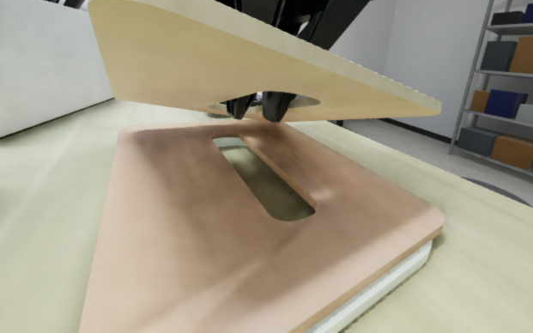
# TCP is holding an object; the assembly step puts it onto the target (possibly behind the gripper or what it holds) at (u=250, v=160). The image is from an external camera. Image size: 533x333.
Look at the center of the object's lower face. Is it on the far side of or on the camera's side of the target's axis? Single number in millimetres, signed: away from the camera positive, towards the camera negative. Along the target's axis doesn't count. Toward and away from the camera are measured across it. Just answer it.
0
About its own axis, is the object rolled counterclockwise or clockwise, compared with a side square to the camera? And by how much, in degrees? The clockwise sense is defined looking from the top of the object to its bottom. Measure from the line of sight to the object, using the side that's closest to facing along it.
Counterclockwise, 22.9°
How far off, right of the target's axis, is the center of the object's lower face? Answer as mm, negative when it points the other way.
0
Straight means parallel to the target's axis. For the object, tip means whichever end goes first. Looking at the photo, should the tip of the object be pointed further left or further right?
It should be pointed further right.
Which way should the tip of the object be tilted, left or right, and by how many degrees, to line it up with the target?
Right, 4.0 degrees
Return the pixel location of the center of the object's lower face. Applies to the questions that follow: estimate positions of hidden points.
[253, 105]
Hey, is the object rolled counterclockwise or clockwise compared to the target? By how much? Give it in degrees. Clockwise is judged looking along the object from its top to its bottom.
Counterclockwise, 1.7°
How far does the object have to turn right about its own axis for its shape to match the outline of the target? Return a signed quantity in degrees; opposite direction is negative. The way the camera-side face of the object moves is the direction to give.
-1.7
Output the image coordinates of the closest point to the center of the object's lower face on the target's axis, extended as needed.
[252, 105]
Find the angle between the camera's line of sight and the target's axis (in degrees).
65.9°
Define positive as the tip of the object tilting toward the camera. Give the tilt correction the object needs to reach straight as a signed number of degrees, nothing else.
-19.3
